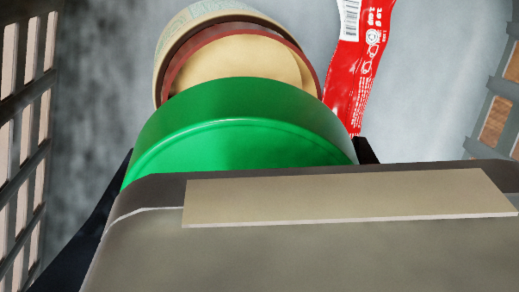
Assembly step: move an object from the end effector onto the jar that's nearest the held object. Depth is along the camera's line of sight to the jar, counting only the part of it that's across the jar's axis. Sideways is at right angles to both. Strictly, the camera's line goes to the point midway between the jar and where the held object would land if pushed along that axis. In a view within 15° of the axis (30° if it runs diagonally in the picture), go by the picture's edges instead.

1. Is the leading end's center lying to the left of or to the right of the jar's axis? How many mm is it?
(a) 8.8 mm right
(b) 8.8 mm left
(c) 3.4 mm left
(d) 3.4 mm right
b
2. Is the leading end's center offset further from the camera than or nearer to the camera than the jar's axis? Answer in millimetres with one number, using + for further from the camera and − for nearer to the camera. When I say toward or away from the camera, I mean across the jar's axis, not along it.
5.6
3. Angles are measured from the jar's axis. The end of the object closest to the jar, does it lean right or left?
It leans right.
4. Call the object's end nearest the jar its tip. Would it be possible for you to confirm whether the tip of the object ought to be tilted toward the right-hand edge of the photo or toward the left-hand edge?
It ought to be tilted toward the left-hand edge.
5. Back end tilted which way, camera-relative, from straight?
Away from the camera.
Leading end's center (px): (243, 178)
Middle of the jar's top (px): (243, 111)
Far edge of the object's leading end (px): (280, 252)
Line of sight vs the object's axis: 37°
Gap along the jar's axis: 35.8 mm
